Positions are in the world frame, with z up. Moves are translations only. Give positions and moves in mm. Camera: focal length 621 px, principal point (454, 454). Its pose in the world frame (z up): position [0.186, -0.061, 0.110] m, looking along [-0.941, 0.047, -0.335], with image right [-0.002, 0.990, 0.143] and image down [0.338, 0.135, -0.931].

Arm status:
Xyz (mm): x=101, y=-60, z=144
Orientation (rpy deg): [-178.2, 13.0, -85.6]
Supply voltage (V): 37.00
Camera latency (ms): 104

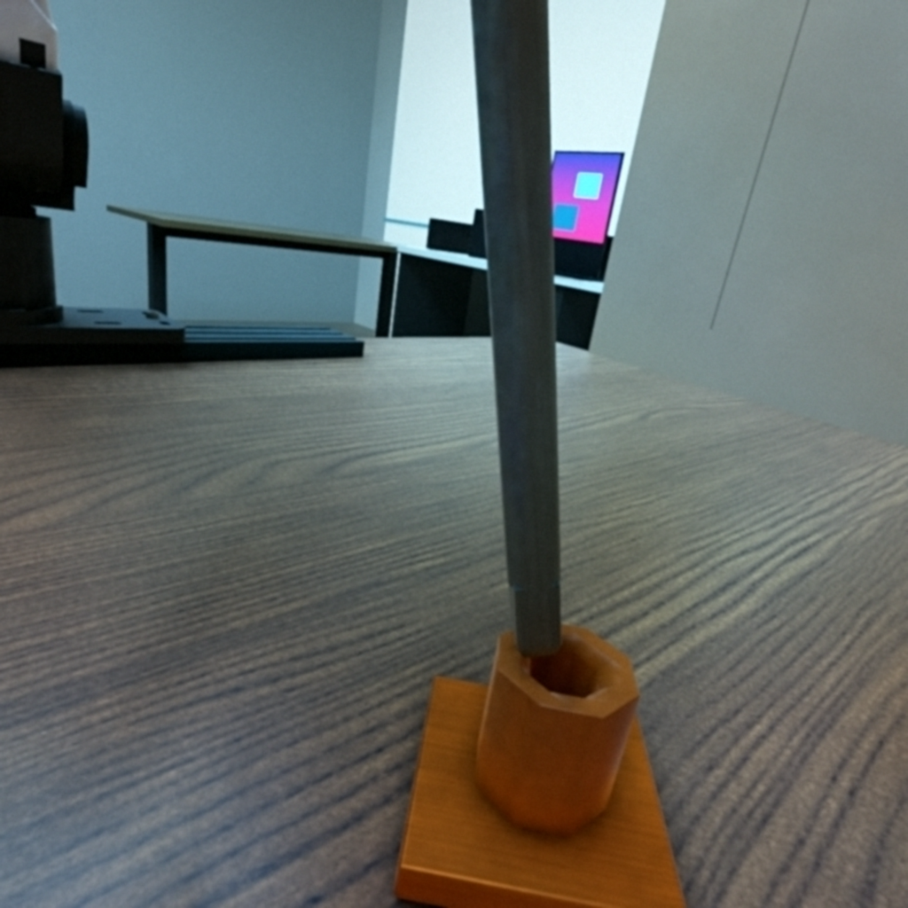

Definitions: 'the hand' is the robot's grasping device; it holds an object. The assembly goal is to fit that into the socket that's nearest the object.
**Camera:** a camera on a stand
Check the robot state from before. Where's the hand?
x=101, y=-60, z=144
